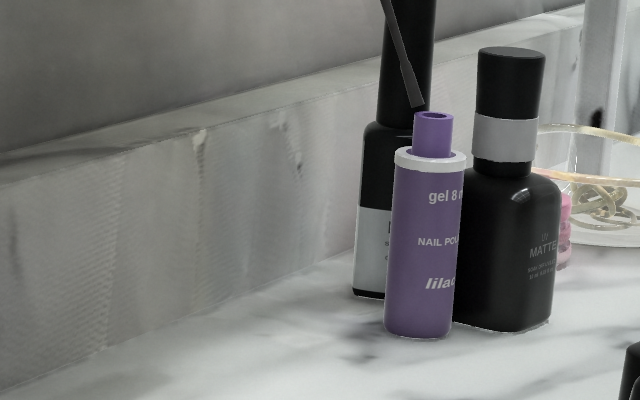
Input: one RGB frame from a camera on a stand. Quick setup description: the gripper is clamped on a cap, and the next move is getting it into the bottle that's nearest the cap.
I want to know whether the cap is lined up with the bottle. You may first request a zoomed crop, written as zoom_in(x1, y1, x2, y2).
zoom_in(330, 20, 480, 170)
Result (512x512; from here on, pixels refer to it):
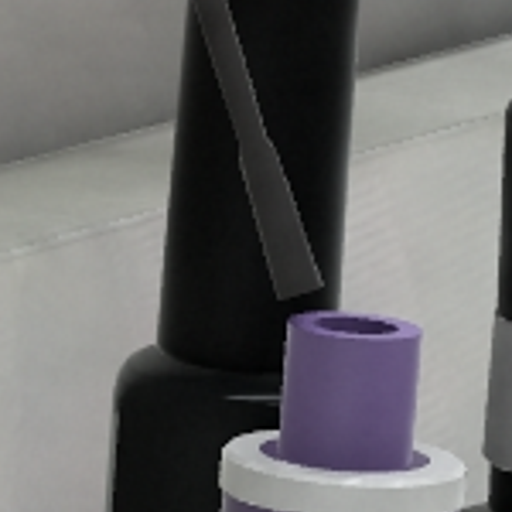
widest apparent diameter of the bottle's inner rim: 86 px
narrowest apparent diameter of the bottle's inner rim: 16 px
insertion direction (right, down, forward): [-0.07, 0.97, 0.23]
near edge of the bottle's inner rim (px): [354, 333]
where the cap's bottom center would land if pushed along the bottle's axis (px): [298, 323]
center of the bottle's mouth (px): [355, 325]
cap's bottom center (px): [300, 293]
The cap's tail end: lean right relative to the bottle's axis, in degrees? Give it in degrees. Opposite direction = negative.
-22
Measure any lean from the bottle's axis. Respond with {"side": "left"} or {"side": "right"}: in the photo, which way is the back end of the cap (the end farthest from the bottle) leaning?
{"side": "left"}
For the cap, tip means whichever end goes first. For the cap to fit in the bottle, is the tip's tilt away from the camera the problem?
No
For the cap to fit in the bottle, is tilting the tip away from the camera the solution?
Yes
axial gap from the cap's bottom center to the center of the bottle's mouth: 2.5 mm
